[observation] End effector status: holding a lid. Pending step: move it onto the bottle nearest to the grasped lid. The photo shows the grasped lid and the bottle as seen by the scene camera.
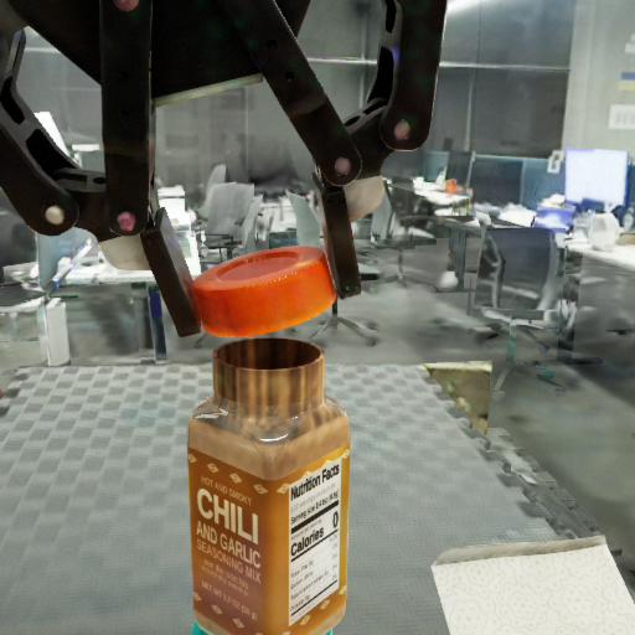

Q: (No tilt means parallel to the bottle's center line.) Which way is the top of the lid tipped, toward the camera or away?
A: toward
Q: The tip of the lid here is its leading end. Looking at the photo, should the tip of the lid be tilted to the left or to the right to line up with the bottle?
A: To the left.
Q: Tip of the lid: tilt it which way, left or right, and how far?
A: 13.4° to the left
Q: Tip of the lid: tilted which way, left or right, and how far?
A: 13.4° to the right
